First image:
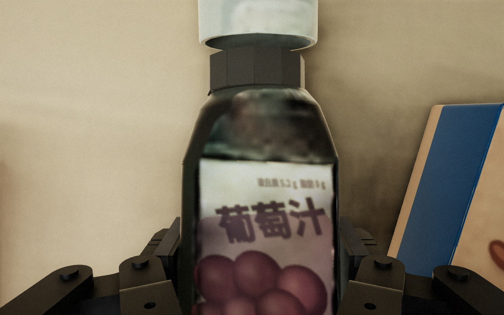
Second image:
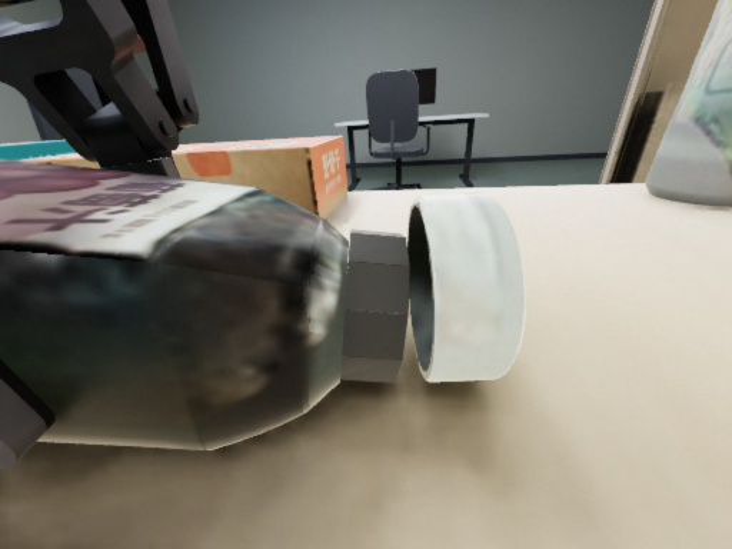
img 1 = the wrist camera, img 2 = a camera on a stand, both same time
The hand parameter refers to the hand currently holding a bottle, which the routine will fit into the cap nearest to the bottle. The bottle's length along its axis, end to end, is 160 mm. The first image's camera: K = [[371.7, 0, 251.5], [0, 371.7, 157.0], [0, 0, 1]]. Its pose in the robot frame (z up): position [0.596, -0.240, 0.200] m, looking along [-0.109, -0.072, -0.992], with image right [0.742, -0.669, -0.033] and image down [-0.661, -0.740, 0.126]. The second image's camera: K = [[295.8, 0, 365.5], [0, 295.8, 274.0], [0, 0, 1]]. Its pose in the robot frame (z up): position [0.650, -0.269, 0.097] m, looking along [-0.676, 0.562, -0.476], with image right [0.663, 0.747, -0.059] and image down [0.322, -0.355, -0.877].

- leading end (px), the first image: [255, 61]
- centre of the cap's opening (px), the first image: [258, 43]
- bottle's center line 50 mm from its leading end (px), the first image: [257, 191]
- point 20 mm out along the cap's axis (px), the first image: [257, 99]
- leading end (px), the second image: [394, 306]
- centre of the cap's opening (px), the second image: [417, 287]
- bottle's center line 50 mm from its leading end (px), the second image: [192, 290]
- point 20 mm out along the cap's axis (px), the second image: [335, 291]
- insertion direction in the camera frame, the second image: [1.00, -0.05, -0.04]
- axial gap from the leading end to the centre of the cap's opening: 5.5 mm
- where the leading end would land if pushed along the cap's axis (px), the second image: [416, 305]
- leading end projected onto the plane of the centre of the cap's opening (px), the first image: [255, 46]
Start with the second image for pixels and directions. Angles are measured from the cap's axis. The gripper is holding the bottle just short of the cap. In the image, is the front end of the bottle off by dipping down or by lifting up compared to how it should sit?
down
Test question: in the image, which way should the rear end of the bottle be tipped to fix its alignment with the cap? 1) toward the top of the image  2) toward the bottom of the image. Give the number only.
2
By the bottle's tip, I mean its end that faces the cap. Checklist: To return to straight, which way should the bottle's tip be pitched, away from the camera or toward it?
The tip should be pitched 6° toward the camera.
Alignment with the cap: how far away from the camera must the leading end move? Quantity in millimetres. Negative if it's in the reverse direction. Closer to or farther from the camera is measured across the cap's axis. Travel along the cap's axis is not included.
-4.0
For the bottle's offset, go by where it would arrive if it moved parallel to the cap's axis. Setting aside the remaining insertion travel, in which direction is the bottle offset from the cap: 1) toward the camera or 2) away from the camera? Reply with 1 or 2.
2
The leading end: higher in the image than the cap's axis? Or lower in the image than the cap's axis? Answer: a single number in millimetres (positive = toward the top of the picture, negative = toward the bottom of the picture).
-4.4
